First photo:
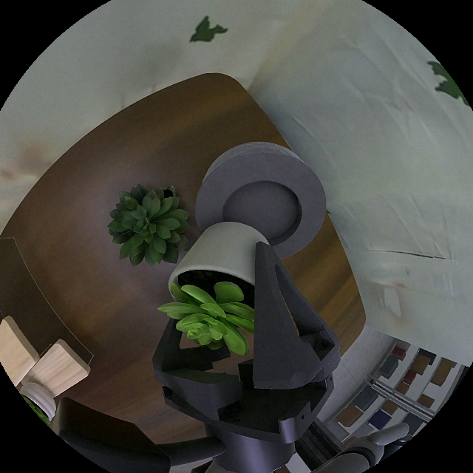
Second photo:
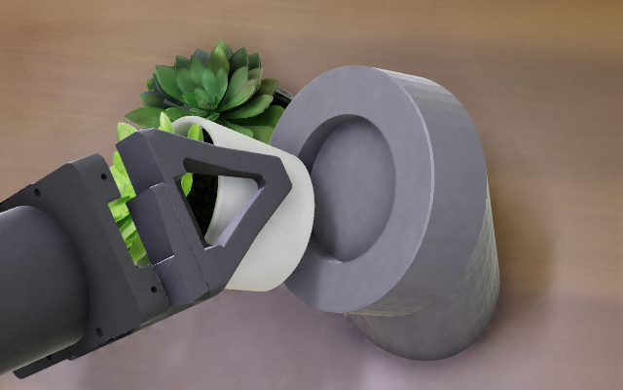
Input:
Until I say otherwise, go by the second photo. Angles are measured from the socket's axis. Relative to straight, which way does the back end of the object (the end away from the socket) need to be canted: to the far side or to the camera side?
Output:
Camera side
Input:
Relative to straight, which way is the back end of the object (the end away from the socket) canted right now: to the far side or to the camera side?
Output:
Far side
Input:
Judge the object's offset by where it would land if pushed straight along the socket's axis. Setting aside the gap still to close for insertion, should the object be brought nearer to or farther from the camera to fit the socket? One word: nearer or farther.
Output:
nearer
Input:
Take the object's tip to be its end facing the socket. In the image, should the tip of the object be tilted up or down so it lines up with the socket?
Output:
up
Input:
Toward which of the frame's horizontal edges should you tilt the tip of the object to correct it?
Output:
Toward the top edge
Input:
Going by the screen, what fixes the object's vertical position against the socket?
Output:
Bring it higher
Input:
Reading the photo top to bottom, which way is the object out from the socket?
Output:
Toward the bottom
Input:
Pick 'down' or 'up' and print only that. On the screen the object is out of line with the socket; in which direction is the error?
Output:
down
